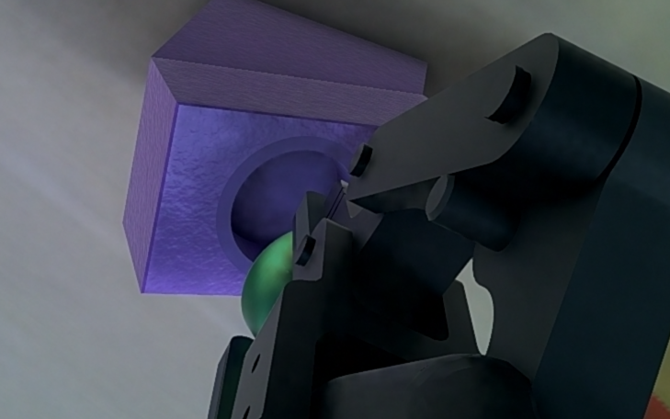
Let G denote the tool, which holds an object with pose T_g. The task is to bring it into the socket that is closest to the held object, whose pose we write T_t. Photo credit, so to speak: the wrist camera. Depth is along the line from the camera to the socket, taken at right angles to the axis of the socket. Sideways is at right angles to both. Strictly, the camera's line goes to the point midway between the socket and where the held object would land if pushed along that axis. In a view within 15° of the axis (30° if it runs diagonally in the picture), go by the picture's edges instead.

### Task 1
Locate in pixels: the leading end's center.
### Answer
x=304, y=284
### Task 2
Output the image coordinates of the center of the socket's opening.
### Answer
x=295, y=212
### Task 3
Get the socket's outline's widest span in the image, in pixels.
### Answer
134
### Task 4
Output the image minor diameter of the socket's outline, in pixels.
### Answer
112
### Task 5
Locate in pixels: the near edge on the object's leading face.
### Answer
x=273, y=238
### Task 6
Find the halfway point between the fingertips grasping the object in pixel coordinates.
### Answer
x=307, y=306
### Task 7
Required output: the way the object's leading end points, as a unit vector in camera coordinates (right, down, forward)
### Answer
[-0.39, -0.37, 0.84]
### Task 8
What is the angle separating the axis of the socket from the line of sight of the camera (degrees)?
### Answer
33
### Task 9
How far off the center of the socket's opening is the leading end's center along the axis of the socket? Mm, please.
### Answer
25 mm
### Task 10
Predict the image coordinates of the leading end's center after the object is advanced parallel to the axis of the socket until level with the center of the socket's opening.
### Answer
x=272, y=232
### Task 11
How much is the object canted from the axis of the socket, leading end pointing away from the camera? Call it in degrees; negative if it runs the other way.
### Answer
-4
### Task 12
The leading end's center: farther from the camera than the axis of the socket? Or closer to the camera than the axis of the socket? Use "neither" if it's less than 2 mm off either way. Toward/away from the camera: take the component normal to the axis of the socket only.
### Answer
neither
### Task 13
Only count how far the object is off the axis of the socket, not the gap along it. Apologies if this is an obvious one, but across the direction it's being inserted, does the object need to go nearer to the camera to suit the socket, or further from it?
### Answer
nearer
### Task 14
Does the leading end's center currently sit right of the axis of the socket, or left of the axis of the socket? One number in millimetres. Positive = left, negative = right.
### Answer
+8
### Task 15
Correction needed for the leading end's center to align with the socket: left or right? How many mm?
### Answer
8 mm right
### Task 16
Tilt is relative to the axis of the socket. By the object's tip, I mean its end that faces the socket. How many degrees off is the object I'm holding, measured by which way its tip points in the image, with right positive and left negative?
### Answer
-4°
